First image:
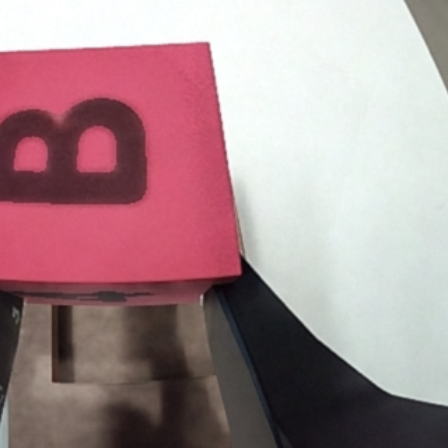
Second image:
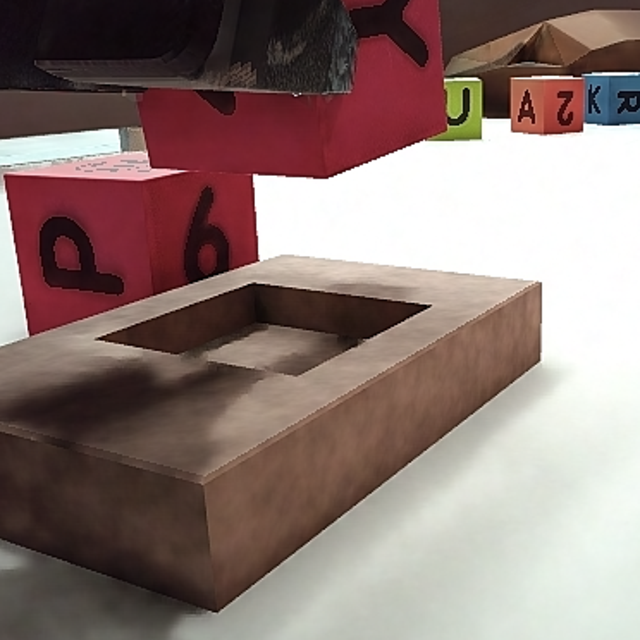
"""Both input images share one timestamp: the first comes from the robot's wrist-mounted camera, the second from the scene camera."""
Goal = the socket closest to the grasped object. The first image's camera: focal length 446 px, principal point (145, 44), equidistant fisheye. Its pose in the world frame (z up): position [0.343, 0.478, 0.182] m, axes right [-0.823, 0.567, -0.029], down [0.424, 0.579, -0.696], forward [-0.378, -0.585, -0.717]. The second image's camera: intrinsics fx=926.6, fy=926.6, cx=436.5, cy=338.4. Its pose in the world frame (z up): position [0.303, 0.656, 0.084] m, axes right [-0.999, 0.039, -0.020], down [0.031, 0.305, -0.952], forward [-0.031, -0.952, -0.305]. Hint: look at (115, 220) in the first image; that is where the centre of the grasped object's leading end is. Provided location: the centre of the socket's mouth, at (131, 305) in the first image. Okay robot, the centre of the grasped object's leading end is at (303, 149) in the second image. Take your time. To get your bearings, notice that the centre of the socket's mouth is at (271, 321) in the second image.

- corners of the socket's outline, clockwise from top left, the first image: (52, 237), (201, 227), (221, 373), (51, 383)
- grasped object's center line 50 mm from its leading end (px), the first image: (91, 150)
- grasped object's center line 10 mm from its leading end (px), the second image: (298, 107)
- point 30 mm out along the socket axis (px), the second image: (261, 192)
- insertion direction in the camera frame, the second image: [0.02, 0.95, 0.31]
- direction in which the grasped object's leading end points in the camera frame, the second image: [0.08, 0.92, 0.39]
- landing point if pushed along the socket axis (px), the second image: (313, 301)
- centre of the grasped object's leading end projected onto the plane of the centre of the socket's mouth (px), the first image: (124, 257)
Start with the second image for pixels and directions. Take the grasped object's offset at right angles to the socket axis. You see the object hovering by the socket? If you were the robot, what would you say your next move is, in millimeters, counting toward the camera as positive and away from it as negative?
+15.4 mm
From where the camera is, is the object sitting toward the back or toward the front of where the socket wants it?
back
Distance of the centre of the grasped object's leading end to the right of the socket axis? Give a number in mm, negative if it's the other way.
10.3
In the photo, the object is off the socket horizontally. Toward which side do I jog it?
The left side
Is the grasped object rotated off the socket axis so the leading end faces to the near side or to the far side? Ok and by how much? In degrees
far side, 4.4 deg
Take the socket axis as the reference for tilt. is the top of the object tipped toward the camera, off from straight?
yes
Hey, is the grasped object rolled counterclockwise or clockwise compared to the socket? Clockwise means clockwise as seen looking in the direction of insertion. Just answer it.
clockwise
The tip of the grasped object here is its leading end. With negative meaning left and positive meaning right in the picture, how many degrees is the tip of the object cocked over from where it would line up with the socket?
4.1°
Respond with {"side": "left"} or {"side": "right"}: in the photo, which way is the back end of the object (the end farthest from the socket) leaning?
{"side": "left"}
